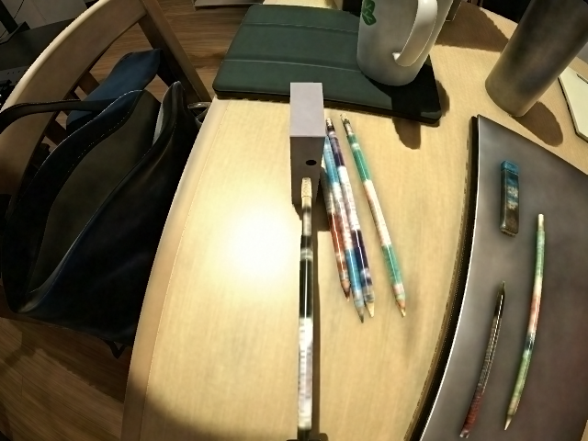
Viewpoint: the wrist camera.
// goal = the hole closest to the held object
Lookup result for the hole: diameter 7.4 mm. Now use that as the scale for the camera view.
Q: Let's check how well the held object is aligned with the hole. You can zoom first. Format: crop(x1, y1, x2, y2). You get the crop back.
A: crop(250, 130, 350, 230)
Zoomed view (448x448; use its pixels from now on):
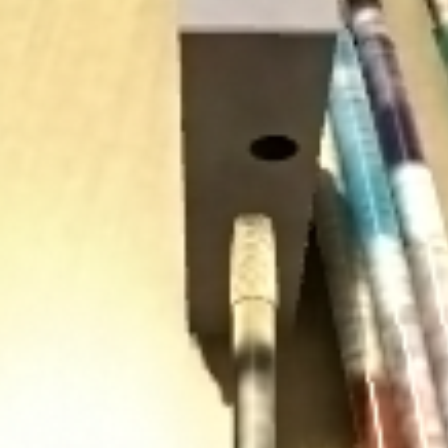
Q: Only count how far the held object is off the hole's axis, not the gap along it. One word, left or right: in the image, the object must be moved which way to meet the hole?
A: right
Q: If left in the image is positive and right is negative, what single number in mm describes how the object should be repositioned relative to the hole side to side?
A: -3 mm
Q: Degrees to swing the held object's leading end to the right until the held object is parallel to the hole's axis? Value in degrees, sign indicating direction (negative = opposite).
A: -0.6
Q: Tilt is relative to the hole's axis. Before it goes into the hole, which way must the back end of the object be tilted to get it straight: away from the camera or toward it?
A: The back end must be tilted 6.9° away from the camera.
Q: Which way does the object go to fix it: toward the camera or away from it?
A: Toward the camera, 9 mm.
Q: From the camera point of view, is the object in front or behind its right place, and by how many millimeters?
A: Behind, 9 mm
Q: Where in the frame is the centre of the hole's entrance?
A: (273, 148)
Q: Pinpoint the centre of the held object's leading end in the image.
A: (253, 221)
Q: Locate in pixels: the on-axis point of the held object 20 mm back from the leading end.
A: (253, 337)
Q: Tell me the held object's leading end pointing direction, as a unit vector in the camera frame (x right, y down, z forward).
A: [0.02, -0.89, 0.45]
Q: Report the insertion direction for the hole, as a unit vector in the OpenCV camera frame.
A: [0.00, -0.94, 0.34]
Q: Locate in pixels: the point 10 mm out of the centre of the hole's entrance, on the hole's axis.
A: (275, 208)
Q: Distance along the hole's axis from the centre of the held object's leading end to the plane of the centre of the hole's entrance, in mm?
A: 7 mm
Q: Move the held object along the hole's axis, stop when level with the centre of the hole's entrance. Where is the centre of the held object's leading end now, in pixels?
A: (252, 178)
